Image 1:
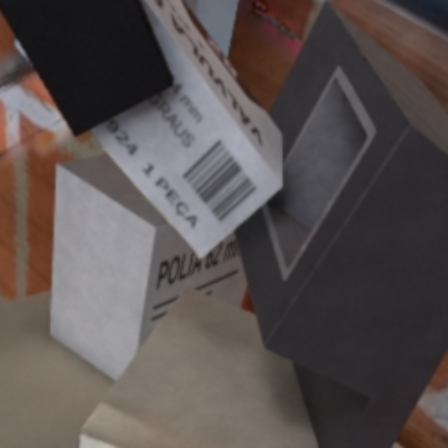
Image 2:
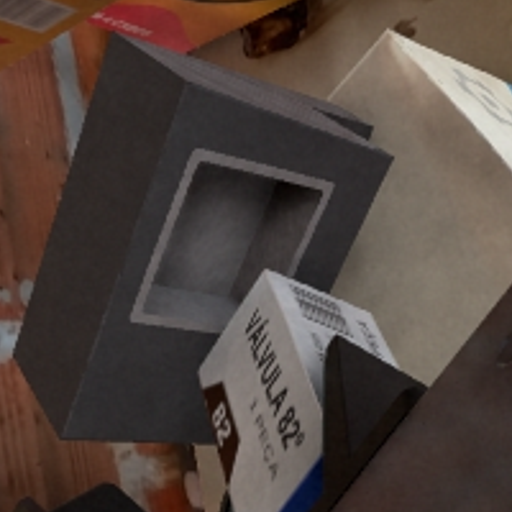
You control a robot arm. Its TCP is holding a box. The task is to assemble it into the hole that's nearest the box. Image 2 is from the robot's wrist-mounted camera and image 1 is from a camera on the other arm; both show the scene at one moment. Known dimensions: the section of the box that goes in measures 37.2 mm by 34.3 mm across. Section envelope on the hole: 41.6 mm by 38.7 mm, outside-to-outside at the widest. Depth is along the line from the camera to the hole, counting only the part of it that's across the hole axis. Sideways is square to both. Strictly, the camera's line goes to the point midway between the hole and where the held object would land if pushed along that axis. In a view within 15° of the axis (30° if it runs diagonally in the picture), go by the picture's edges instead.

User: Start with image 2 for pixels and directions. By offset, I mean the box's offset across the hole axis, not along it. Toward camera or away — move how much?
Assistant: 28 mm toward the camera.
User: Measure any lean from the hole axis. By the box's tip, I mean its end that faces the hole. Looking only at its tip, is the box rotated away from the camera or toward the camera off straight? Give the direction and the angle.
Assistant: Away from the camera, 15°
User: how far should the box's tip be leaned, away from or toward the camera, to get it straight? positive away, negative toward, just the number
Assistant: -15°
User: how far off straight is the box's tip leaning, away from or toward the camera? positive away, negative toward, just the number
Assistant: +15°
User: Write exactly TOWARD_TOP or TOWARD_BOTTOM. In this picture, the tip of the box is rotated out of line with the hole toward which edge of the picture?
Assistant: TOWARD_TOP
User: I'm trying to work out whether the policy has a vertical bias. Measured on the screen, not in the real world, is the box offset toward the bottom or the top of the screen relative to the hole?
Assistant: Bottom
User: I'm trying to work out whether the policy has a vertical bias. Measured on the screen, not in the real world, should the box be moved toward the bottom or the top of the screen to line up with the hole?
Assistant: Top
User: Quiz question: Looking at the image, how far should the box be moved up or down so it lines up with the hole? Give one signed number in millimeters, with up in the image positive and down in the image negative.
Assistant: +8 mm
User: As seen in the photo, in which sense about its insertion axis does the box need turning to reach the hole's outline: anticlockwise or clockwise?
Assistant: anticlockwise
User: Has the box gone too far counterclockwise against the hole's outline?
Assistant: No
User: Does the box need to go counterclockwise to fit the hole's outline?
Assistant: Yes
